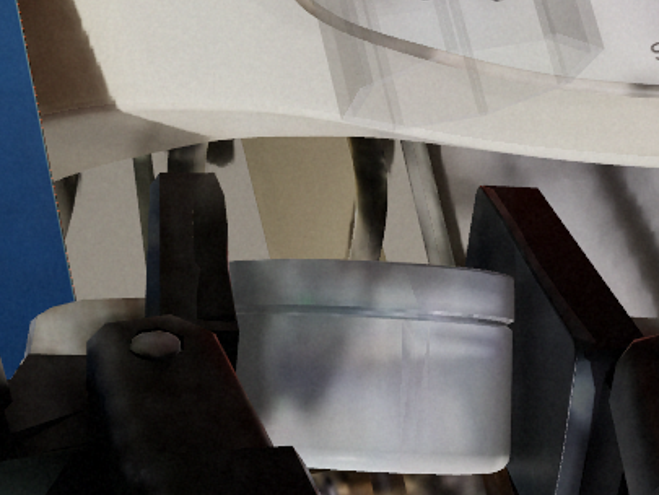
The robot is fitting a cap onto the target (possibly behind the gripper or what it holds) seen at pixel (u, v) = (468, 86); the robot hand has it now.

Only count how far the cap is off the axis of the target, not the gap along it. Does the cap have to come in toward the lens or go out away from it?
in
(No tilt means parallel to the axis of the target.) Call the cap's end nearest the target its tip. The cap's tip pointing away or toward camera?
toward
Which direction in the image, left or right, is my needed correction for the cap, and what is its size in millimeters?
Right, 15.1 mm
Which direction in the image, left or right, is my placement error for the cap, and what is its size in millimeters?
Left, 15.1 mm
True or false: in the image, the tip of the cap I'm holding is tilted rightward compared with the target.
True
